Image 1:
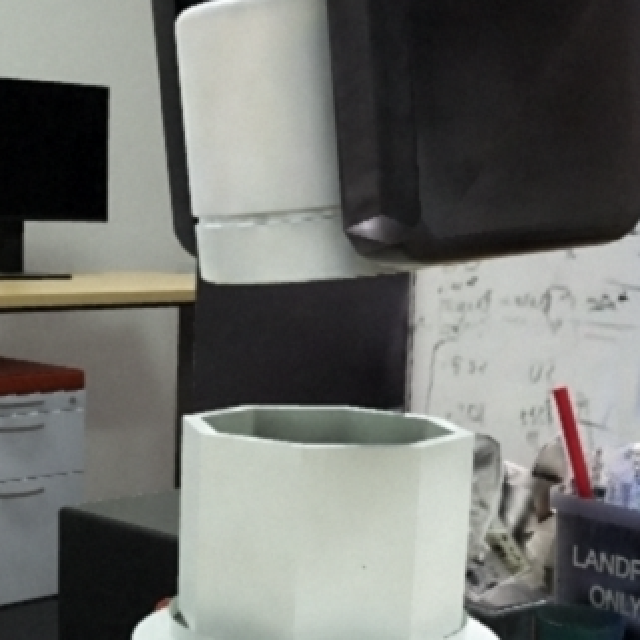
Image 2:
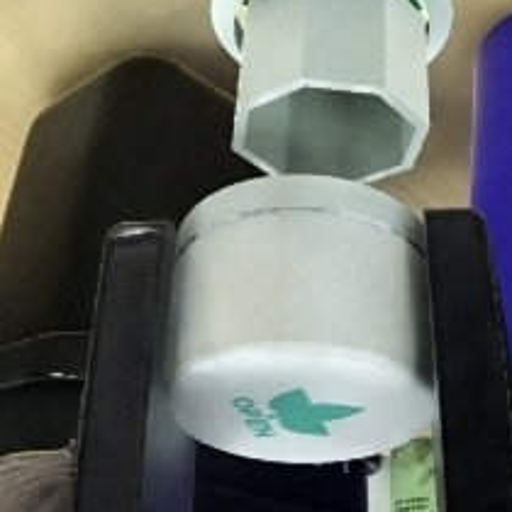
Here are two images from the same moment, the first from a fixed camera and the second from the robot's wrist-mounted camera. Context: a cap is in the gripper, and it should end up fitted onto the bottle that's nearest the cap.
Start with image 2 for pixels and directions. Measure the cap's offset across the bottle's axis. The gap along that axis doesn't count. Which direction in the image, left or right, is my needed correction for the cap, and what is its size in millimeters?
Right, 2.3 mm

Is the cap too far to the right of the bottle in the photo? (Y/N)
N

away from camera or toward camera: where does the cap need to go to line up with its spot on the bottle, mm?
toward camera, 3.4 mm

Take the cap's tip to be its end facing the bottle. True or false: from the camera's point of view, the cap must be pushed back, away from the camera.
False

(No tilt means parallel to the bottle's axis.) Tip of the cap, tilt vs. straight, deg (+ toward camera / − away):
-7.9°

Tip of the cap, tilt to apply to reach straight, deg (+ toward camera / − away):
7.9°
